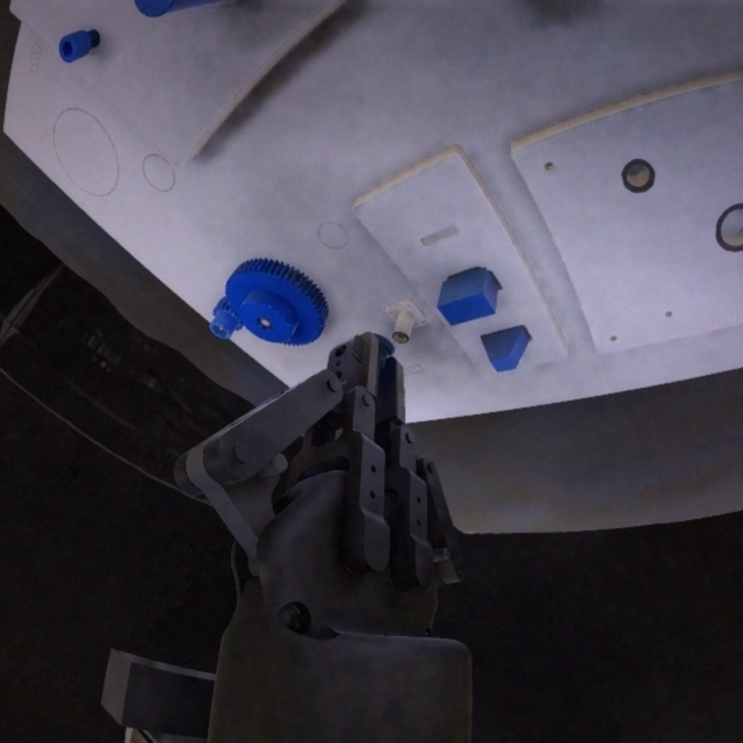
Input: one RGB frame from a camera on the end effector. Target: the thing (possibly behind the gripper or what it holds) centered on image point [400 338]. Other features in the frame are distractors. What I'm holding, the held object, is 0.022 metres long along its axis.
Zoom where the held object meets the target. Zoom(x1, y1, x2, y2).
zoom(310, 270, 430, 390)
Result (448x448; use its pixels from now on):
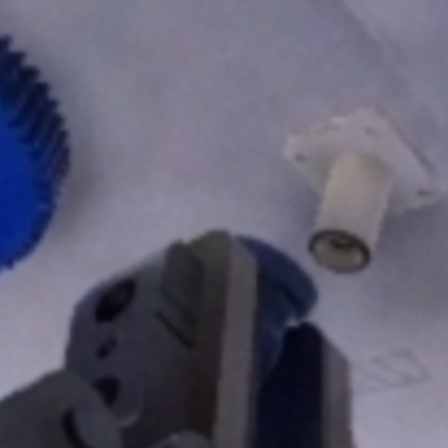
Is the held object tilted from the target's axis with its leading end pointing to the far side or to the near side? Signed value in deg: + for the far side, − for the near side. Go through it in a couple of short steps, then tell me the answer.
If it were straight, the held object would be seen about 53° from end-on
It's seen about 70° from end-on
Its back end leans 70 - 53 = 17° to the far side, so its leading end points to the near side
Answer: -17
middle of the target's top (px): [338, 253]
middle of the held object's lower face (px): [273, 267]
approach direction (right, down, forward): [0.27, -0.80, 0.54]
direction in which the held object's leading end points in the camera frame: [0.52, -0.81, 0.27]
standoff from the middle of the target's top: 5.2 mm
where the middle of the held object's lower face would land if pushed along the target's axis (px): [283, 238]
